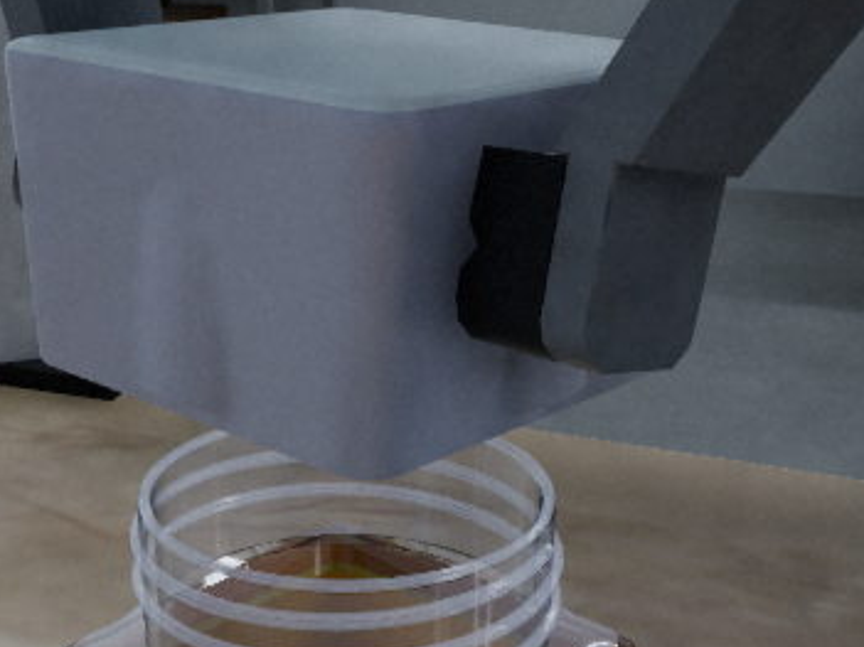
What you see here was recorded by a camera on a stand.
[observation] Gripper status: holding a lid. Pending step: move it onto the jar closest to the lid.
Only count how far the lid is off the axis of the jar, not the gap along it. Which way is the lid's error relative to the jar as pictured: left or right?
Right

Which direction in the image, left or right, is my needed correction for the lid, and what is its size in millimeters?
Left, 0.7 mm

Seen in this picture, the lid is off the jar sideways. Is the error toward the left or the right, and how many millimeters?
Toward the right, 0.7 mm

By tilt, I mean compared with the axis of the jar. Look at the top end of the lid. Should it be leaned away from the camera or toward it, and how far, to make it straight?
Toward the camera, 2 degrees

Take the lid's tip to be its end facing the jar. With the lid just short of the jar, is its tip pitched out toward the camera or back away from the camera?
Out toward the camera

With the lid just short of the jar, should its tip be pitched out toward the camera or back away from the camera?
Back away from the camera

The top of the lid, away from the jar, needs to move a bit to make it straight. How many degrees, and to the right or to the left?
2° to the left

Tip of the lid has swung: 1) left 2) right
1

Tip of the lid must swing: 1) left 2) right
2
